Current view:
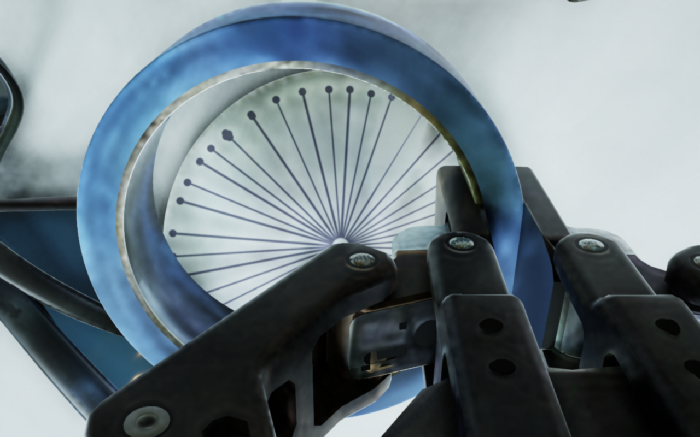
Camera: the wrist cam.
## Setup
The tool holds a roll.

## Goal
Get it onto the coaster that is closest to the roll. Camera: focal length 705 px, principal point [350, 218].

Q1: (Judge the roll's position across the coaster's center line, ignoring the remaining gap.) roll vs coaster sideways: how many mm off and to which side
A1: 12.0 mm, left
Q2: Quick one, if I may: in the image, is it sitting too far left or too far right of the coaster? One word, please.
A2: left
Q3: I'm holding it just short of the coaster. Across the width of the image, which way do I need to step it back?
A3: To the right.
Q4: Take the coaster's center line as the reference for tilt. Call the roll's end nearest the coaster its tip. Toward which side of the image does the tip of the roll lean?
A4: Right
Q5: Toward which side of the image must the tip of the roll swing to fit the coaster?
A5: Left
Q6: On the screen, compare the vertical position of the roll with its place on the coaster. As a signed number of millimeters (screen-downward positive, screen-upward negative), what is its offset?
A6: -15.5 mm
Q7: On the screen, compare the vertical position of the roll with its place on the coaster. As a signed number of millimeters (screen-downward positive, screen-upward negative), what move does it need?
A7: +15.5 mm
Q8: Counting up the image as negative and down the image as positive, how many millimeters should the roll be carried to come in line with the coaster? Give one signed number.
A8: +15.5 mm
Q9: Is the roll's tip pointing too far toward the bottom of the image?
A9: No
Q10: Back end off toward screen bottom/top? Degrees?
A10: Toward screen bottom, 18.8°
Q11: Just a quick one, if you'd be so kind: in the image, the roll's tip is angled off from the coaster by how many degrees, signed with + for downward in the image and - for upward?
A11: -18.8°
